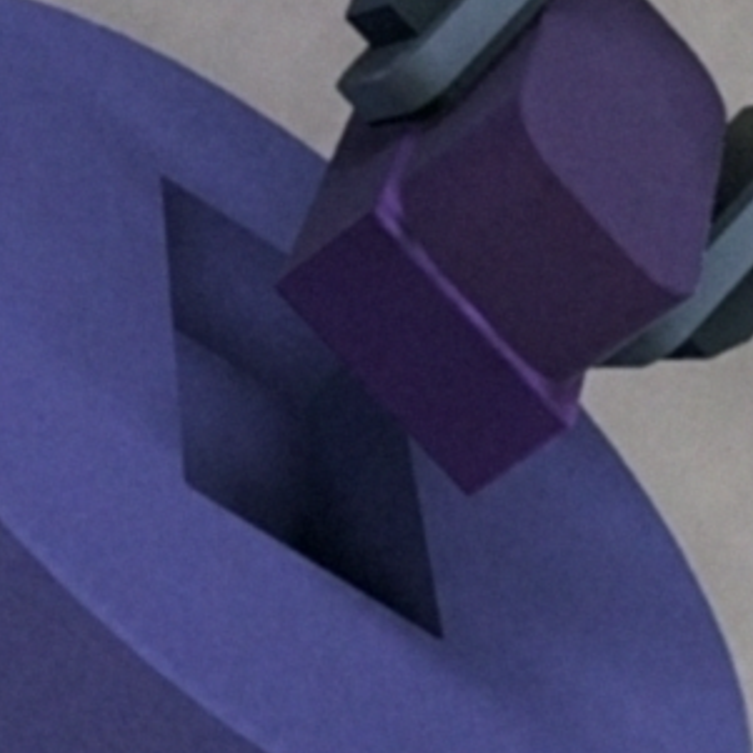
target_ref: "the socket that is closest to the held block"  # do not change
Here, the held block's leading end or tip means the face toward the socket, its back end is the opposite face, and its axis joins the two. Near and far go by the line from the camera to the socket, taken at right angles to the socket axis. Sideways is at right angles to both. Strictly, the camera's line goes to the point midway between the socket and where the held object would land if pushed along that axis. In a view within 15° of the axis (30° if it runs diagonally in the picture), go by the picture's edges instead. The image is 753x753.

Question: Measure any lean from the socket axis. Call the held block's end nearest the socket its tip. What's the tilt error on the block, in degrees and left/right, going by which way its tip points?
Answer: 10° left

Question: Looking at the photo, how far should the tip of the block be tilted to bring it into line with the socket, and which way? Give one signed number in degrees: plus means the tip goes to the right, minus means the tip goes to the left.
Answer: 10°

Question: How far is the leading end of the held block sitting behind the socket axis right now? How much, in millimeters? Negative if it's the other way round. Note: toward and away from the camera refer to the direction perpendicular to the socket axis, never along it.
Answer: -3.7

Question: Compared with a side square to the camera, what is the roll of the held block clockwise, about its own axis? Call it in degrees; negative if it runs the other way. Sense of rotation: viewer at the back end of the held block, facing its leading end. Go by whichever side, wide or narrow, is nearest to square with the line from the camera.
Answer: -15

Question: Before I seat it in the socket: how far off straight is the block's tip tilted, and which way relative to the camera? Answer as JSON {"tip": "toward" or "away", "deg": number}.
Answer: {"tip": "away", "deg": 4}

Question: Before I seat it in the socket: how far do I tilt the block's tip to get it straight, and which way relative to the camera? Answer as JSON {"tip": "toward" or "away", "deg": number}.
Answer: {"tip": "toward", "deg": 4}

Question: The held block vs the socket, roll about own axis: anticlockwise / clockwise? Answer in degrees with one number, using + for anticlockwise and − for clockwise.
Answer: -14
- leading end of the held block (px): [416, 266]
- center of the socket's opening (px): [293, 393]
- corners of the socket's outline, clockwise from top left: [160, 172], [386, 317], [444, 643], [182, 484]
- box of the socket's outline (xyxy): [160, 172, 444, 643]
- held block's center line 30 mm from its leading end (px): [617, 117]
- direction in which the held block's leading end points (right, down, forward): [-0.71, 0.57, 0.42]
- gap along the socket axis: 23.4 mm
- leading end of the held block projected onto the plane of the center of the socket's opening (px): [289, 406]
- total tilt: 11°
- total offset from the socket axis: 3.8 mm
